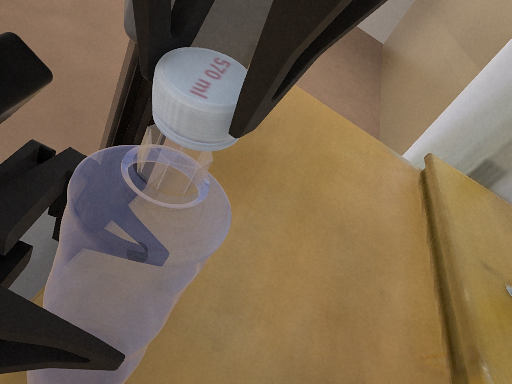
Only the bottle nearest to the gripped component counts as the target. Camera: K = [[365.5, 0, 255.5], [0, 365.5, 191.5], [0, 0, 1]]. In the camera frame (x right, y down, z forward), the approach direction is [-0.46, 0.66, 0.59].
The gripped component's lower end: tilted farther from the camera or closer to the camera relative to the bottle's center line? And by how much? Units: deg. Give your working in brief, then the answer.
Lower end at (198, 118)
10 mm back along its center line: (204, 96)
If it were straight, that would be at (209, 95)
The difference has a component of 2.4 px closer to the camera
At about 1.4 px/mm, that's 2.4 / 1.4 = 1.7 mm
Its rear end leans asin(1.7 / 10) = 10° that way, so its lower end points farther from the camera
Answer: Farther, 10 degrees

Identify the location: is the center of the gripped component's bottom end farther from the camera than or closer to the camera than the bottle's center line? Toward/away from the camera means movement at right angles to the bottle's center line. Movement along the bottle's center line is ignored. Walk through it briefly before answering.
Lower end at (198, 118), bottle at (181, 143)
Gap along the axis ≈ 16.2 mm
Pushed straight on, it lands at (183, 152)
Its miss has a component of 6.6 px closer to the camera
Scale that way ≈ 1.53 px/mm
Offset = 6.6 / 1.53 = 4.3 mm
Answer: Closer

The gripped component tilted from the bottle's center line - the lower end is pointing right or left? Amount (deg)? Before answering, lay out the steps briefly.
Lower end at (198, 118)
10 mm back along its center line: (204, 96)
If it were straight, that would be at (209, 95)
The difference has a component of 4.7 px left
At about 3.06 px/mm, that's 4.7 / 3.06 = 1.5 mm
Its rear end leans asin(1.5 / 10) = 9° that way, so its lower end points right
Answer: Right, 9 degrees
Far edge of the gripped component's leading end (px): (209, 93)
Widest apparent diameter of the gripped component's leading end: 92 px
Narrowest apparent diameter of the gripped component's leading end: 60 px
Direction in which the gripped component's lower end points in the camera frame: [-0.29, 0.60, 0.75]
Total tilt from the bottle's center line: 14 degrees
